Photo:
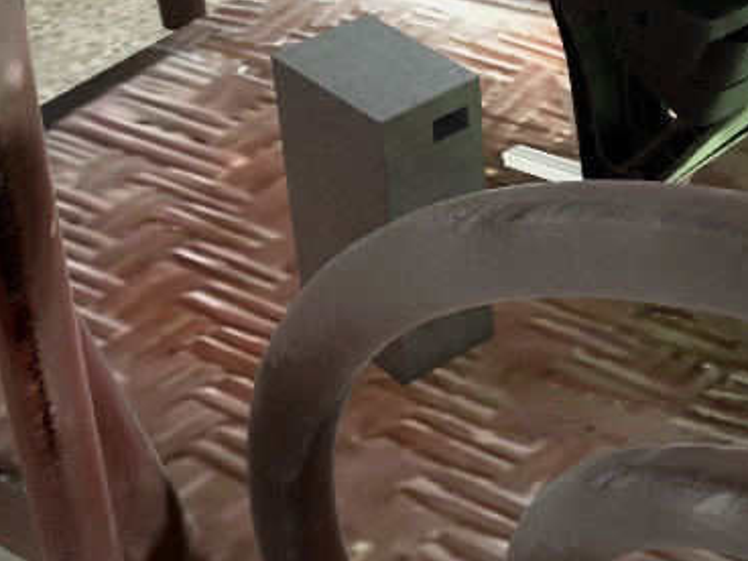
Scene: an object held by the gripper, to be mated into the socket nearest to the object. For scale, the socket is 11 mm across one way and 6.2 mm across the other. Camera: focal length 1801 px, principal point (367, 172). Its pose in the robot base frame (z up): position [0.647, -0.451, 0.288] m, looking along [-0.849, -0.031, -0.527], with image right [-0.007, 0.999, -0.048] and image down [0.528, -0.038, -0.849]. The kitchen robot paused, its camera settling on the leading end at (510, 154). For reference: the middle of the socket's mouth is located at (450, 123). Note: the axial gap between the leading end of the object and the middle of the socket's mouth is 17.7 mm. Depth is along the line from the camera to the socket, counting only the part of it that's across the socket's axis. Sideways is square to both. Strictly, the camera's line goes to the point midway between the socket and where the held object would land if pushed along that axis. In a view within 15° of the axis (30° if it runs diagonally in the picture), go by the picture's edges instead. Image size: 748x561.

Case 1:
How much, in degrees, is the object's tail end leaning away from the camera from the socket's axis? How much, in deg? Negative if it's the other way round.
-8
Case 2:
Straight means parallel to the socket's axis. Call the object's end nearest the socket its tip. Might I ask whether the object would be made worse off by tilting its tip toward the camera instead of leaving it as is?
No
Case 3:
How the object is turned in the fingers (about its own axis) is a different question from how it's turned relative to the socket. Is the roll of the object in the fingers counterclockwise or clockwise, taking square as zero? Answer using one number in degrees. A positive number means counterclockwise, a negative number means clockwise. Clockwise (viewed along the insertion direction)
1
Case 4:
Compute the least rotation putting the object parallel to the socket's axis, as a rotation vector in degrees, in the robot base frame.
[-7, 9, 0]
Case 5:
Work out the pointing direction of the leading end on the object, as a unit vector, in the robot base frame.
[-0.78, -0.60, -0.20]
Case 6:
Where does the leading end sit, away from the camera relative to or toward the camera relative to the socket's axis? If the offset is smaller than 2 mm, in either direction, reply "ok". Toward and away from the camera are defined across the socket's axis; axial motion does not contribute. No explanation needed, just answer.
away
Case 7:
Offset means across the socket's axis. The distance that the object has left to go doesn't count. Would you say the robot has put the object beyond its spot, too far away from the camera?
Yes
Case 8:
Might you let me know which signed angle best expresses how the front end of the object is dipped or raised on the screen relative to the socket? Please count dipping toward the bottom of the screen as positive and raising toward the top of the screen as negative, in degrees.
+9°
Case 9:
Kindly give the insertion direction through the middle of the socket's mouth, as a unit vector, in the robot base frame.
[-0.79, -0.61, 0.00]
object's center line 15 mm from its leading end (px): (553, 168)
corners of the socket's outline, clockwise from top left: (432, 121), (467, 104), (469, 126), (433, 143)
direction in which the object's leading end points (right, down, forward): [-0.58, -0.22, 0.78]
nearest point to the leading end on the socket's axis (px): (499, 152)
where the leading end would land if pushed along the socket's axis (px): (462, 125)
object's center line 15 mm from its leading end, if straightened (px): (554, 180)
